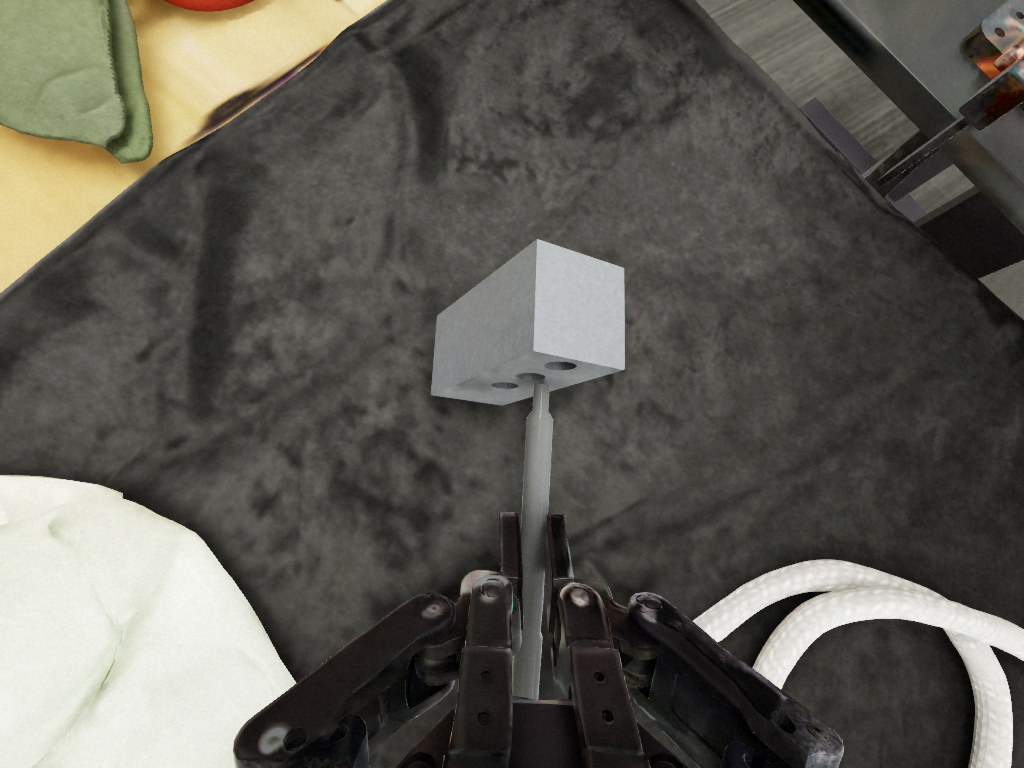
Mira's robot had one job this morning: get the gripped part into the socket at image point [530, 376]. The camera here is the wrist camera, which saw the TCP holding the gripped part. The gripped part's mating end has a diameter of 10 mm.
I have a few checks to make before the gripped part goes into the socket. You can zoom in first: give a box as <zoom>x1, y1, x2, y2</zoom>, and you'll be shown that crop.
<zoom>470, 340, 600, 470</zoom>
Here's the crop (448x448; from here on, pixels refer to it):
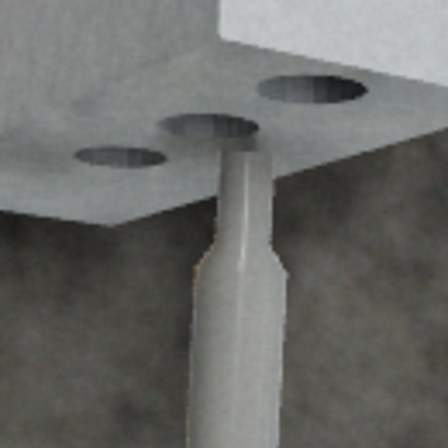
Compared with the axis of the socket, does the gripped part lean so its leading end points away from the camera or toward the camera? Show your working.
If it were straight, the gripped part would be seen about 77° from end-on
It's seen about 90° from end-on
Its rear end leans 90 - 77 = 13° away from the camera, so its leading end points toward the camera
Answer: toward
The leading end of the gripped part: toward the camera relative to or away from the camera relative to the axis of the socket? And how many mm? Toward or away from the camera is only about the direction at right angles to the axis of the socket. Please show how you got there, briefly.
Leading end at (247, 151), socket at (207, 126)
Gap along the axis ≈ 1.3 mm
Pushed straight in, it lands at (247, 140)
Its miss has a component of 12.4 px away from the camera
Scale that way ≈ 2.19 px/mm
Offset = 12.4 / 2.19 = 5.7 mm
Answer: 5.7 mm away
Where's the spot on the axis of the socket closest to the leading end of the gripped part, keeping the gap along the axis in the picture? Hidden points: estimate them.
(207, 138)
